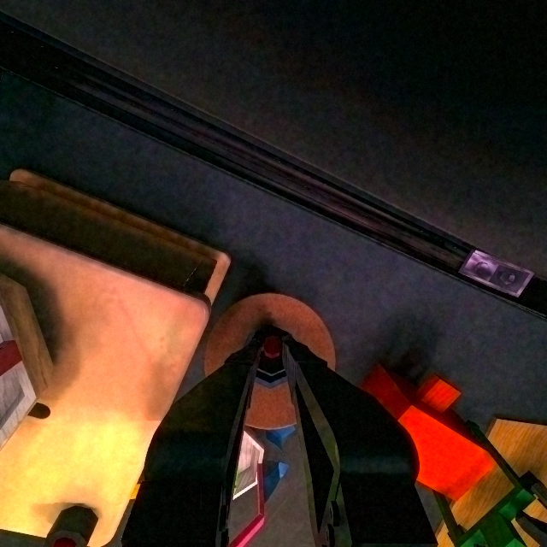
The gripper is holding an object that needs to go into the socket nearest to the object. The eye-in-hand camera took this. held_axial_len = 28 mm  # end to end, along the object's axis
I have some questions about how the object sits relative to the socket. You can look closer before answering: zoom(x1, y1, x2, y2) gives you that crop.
zoom(210, 290, 320, 400)
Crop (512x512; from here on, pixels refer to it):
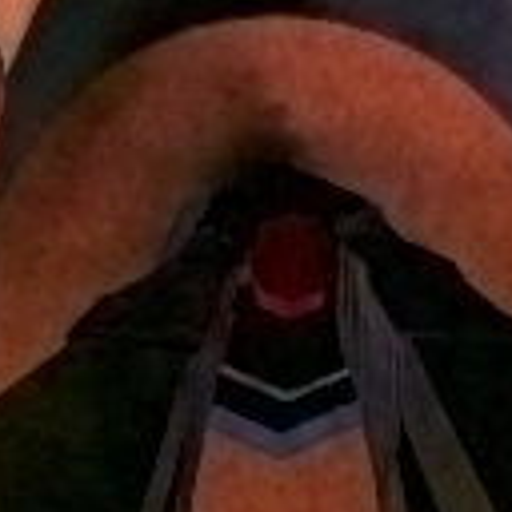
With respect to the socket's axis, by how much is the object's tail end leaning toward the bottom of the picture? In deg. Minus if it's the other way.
-3
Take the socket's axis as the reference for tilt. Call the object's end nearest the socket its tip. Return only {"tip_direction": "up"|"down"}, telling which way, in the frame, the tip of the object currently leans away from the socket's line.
{"tip_direction": "down"}
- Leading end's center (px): (286, 292)
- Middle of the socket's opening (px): (281, 305)
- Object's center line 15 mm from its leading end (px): (289, 274)
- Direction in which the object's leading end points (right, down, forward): [-0.03, 0.39, 0.92]
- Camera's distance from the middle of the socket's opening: 17.4 cm
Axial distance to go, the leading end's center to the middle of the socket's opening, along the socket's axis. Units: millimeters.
Unclear from nearly end-on: about 0 to 12 mm. A side view would settle it.
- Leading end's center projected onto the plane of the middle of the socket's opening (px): (285, 292)
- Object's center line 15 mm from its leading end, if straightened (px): (291, 281)
